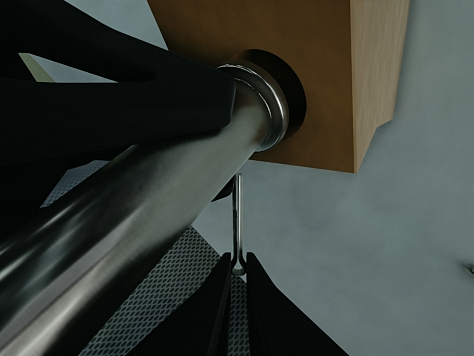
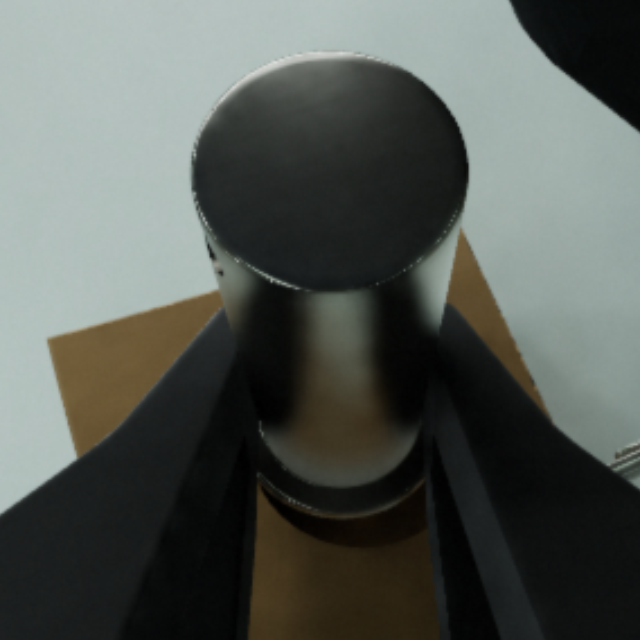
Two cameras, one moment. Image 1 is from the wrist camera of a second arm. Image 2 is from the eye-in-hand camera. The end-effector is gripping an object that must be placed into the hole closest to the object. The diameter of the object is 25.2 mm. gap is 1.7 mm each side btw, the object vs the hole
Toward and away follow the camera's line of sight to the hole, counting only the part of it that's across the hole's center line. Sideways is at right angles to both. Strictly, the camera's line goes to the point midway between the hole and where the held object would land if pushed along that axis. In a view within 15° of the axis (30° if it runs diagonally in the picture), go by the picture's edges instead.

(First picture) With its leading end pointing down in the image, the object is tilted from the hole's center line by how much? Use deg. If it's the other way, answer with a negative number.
0
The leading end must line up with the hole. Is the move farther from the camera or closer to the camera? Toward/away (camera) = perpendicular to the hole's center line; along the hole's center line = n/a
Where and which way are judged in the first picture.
farther
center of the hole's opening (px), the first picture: (259, 100)
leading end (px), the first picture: (246, 107)
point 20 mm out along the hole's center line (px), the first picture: (221, 137)
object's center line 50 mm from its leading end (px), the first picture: (81, 259)
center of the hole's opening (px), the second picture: (361, 438)
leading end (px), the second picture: (340, 418)
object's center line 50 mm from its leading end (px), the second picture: (333, 249)
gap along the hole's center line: 8.4 mm
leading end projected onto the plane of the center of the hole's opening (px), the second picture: (341, 435)
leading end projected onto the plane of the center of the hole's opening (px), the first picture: (261, 93)
